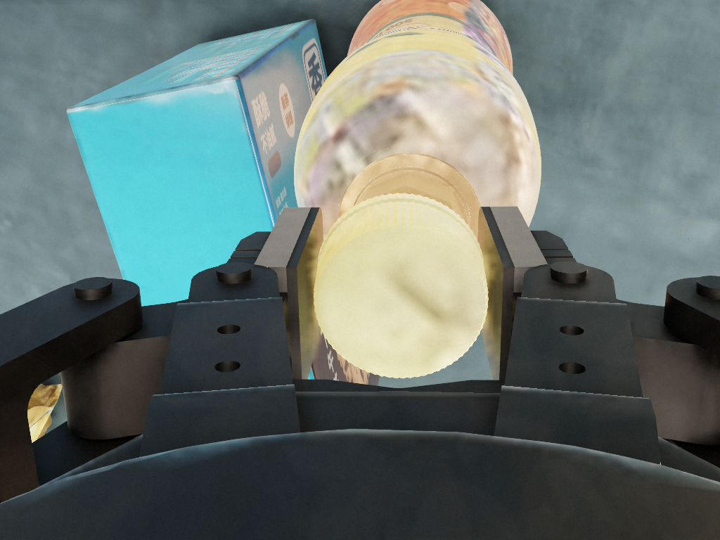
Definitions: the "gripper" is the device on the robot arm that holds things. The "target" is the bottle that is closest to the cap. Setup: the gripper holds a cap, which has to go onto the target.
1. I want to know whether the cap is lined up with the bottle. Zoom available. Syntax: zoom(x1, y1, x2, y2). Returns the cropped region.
zoom(210, 110, 490, 390)
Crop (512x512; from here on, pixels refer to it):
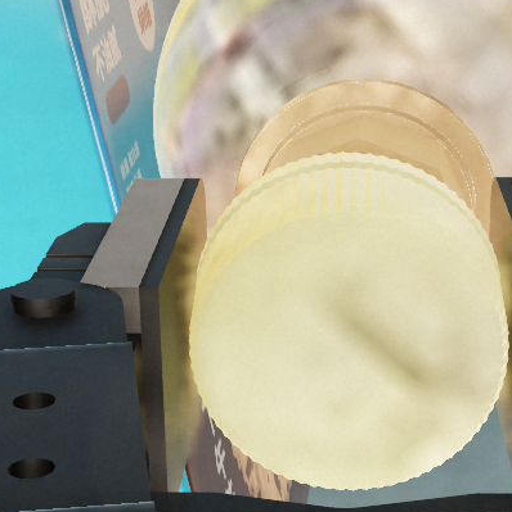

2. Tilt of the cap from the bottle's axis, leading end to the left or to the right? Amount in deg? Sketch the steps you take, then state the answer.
Leading end at (347,295)
10 mm back along its center line: (346,338)
If it were straight, that would be at (340,335)
The difference has a component of 6.8 px to the right
At about 10.64 px/mm, that's 6.8 / 10.64 = 0.6 mm
Its back end leans asin(0.6 / 10) = 3° that way, so its leading end points to the left
=> left, 3°

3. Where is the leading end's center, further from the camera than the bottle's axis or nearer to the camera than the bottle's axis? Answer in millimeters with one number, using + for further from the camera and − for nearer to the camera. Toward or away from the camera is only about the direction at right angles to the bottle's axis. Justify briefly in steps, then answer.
Leading end at (347,295), bottle at (359,244)
Gap along the axis ≈ 21.9 mm
Pushed straight on, it lands at (361,221)
Its miss has a component of 22.6 px nearer to the camera
Scale that way ≈ 8.28 px/mm
Offset = 22.6 / 8.28 = 2.7 mm
=> -2.7

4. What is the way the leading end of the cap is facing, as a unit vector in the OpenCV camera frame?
[0.05, -0.40, 0.91]

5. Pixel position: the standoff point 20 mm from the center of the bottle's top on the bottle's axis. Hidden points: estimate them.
(346,313)

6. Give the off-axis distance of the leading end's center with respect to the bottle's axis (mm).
2.7 mm

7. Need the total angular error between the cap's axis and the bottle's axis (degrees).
4°
